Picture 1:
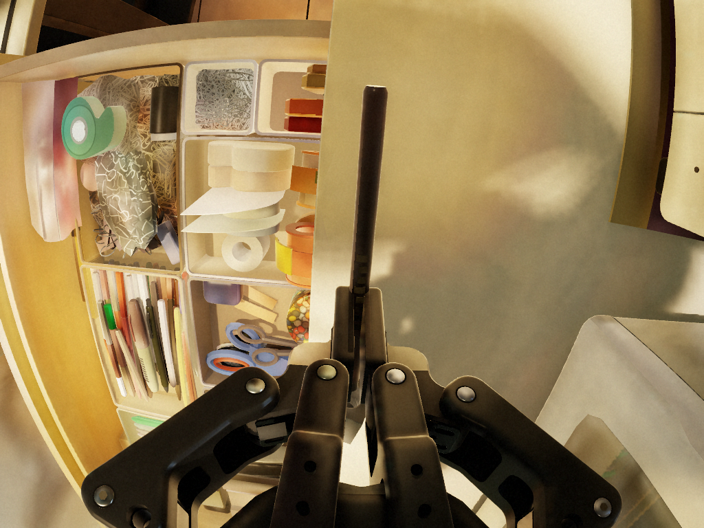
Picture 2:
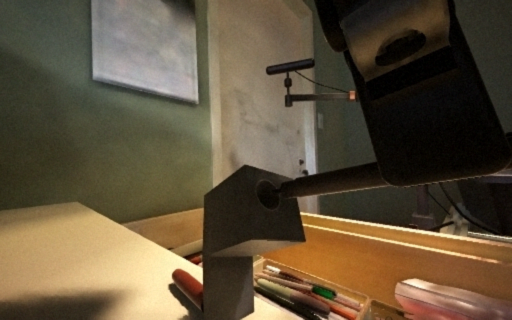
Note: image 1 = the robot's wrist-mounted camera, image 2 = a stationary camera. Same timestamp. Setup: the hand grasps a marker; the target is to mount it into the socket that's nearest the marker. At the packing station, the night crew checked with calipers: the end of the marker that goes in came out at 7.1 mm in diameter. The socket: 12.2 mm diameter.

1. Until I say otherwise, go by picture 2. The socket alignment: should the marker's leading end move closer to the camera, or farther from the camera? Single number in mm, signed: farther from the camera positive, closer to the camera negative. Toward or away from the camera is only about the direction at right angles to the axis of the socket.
-0.4
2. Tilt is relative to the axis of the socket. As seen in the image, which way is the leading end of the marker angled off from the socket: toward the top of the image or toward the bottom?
top
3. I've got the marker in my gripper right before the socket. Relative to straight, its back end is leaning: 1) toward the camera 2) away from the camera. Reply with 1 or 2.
2
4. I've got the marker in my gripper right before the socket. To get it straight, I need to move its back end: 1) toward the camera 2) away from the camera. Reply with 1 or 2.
1
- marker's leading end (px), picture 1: x=349, y=394
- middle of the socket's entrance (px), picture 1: x=349, y=395
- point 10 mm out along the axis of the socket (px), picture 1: x=353, y=387
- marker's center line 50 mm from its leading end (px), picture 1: x=357, y=312
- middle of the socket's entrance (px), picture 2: x=268, y=194
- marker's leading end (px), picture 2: x=271, y=192
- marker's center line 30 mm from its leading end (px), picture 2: x=350, y=178
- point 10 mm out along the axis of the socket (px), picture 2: x=286, y=184
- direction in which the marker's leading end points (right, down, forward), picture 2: [-0.75, 0.23, 0.62]
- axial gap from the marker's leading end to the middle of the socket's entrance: 1.7 mm
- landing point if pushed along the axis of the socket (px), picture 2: x=268, y=193
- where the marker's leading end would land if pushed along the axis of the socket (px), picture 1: x=349, y=396
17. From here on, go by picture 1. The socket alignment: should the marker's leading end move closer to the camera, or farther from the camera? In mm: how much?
farther, 0.3 mm
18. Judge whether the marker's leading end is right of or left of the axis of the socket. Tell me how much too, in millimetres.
left, 0.2 mm
